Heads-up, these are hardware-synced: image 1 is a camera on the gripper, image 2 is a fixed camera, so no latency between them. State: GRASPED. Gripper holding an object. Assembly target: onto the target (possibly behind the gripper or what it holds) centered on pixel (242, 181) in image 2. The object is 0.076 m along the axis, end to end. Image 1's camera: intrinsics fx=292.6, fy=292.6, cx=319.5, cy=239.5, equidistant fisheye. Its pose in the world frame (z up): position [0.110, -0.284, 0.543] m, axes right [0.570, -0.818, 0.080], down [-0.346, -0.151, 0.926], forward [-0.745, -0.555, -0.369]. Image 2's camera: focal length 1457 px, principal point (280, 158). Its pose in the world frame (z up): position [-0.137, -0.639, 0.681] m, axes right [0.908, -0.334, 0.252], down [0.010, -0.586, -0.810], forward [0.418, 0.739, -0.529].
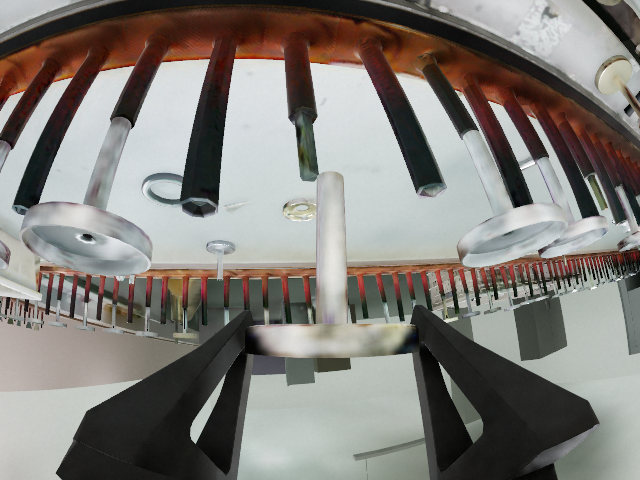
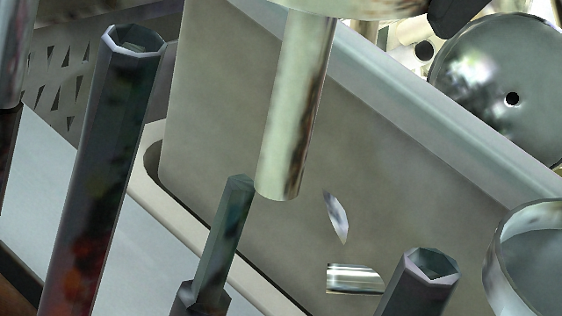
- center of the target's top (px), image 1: (309, 178)
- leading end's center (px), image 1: (330, 178)
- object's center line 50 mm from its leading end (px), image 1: (331, 287)
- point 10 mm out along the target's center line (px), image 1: (311, 196)
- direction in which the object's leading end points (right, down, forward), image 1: [0.00, -0.93, 0.35]
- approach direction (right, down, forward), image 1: [-0.08, -0.93, 0.37]
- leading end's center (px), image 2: (276, 188)
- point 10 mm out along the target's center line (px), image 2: (251, 151)
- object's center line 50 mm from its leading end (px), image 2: (311, 21)
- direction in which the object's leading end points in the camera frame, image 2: [-0.18, 0.84, 0.51]
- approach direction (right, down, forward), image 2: [-0.25, 0.81, 0.53]
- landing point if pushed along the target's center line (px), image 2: (274, 195)
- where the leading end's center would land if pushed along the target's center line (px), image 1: (329, 174)

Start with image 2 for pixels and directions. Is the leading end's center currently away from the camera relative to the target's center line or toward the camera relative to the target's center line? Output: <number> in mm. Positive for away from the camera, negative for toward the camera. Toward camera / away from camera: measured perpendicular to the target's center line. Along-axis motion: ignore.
-2.2

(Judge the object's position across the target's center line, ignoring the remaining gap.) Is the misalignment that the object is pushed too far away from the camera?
No

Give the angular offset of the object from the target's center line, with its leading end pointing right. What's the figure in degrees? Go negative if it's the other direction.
5

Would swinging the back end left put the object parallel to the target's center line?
no

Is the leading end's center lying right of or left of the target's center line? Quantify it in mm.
right, 9.2 mm

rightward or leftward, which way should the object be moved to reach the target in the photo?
leftward
